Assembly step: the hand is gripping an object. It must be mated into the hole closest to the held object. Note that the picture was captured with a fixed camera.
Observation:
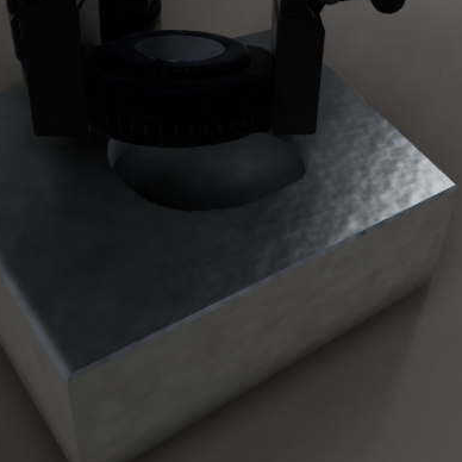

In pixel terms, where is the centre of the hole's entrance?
(214, 146)
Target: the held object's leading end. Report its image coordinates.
(187, 113)
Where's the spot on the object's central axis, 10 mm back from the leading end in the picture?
(187, 59)
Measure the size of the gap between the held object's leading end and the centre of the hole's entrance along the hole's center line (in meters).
0.0064
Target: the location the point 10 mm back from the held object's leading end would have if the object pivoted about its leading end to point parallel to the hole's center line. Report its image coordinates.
(188, 67)
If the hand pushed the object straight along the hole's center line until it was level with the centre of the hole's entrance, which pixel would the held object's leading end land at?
(187, 140)
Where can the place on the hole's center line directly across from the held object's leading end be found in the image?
(215, 119)
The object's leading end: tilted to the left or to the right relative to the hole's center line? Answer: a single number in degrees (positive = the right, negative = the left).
1
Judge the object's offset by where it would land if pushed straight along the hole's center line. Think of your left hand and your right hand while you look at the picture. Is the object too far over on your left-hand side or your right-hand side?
It's too far over on the left-hand side.
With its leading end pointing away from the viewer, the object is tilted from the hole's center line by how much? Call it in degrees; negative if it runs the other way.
-17
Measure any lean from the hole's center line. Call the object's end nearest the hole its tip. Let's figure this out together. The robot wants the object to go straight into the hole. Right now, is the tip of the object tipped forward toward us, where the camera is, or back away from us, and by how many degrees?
Forward toward us, 17 degrees.
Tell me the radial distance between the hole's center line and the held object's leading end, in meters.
0.0047
